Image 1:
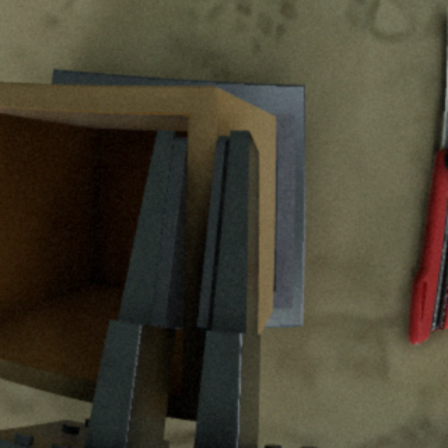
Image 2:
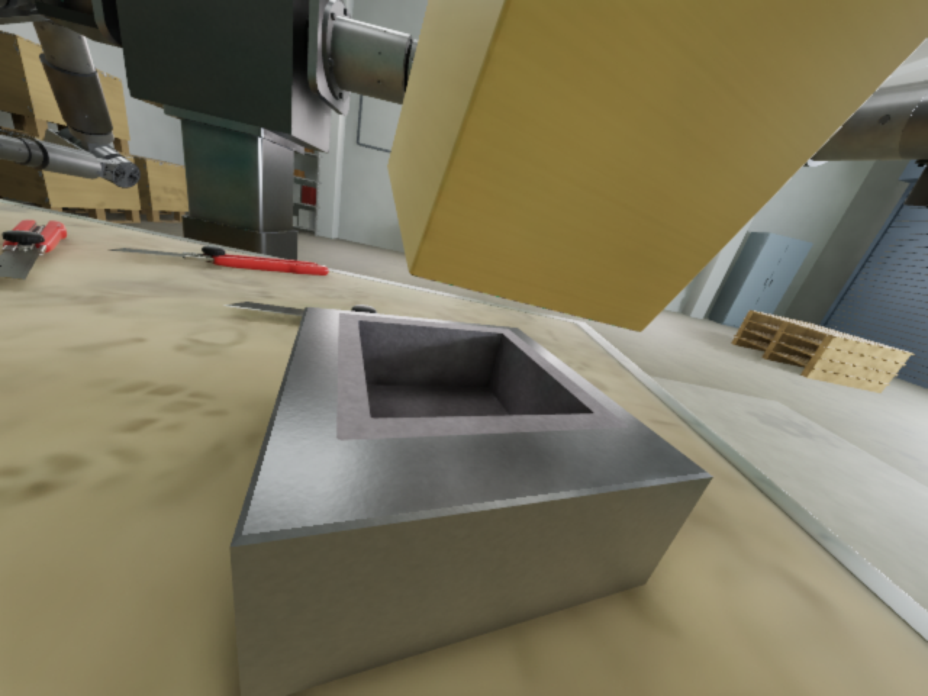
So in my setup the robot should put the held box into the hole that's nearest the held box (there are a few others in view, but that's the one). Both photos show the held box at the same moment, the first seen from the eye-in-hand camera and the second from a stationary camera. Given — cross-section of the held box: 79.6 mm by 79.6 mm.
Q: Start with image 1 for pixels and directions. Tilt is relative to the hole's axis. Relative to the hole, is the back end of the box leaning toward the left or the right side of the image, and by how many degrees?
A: Toward the left side, 19.8 degrees
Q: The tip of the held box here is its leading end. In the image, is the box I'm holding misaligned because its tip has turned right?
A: Yes
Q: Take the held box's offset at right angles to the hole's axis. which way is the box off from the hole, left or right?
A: left
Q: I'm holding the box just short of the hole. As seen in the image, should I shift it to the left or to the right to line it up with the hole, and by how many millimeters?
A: To the right, 10.9 mm
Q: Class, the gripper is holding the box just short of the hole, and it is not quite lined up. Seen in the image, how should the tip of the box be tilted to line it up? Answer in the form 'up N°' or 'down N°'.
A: down 5.1°
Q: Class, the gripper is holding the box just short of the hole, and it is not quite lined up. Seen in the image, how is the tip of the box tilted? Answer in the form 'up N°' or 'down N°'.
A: up 5.1°
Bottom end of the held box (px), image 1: [176, 212]
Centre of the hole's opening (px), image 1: [193, 209]
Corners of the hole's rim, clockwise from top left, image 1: [114, 122], [278, 130], [275, 291], [104, 286]
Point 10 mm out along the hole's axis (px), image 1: [195, 209]
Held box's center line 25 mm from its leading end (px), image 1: [155, 218]
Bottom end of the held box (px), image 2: [503, 243]
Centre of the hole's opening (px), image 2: [460, 360]
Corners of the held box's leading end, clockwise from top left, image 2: [386, 167], [545, 228], [641, 333], [408, 276]
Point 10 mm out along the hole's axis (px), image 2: [464, 339]
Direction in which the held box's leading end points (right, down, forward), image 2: [-0.40, 0.71, 0.58]
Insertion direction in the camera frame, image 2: [-0.21, 0.91, 0.36]
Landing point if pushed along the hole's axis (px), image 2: [471, 372]
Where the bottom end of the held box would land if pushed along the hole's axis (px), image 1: [171, 211]
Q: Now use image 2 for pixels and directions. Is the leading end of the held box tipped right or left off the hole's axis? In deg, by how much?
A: 13.5° left
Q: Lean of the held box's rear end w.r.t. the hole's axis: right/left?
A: Right
